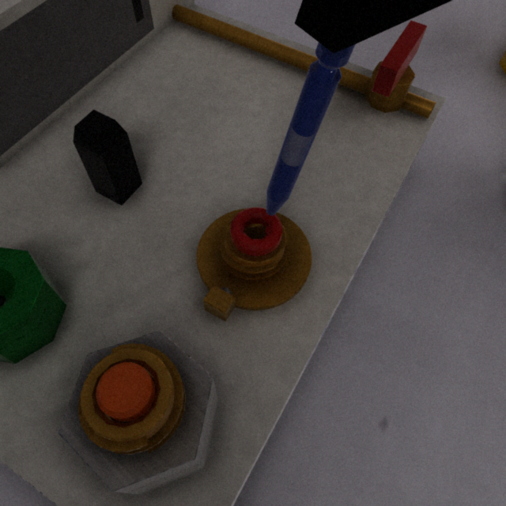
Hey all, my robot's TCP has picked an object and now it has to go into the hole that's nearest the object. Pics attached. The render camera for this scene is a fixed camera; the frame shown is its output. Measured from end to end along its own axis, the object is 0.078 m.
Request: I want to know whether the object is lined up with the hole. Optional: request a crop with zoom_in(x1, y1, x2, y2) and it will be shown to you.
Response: zoom_in(220, 150, 340, 270)
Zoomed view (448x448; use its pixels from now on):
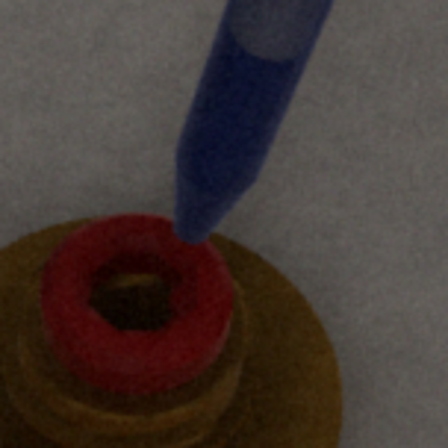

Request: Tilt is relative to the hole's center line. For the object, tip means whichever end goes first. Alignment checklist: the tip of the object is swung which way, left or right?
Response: left

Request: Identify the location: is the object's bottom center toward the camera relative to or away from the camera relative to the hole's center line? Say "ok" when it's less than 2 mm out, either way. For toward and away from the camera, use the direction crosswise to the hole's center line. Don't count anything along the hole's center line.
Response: Away

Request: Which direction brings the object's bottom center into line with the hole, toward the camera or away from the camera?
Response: Toward
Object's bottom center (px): (190,229)
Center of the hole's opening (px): (137,283)
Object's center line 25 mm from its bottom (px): (259,53)
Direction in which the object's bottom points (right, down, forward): [-0.18, 0.48, 0.86]
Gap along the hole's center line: 0.001 m
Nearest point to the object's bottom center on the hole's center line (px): (138,275)
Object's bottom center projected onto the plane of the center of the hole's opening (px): (189,238)
